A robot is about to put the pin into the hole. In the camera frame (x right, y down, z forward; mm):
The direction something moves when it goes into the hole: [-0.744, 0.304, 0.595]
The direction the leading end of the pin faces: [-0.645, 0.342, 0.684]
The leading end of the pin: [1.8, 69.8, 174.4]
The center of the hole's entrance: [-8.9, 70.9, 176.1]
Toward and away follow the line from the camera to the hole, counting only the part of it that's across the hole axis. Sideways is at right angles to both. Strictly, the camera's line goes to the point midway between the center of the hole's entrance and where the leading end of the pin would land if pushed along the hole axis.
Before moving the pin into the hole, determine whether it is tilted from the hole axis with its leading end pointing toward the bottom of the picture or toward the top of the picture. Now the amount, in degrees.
down, 1°
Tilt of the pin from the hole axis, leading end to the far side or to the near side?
far side
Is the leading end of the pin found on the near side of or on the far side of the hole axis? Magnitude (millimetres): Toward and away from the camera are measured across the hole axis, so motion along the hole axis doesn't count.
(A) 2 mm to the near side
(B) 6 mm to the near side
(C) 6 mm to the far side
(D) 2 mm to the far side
C
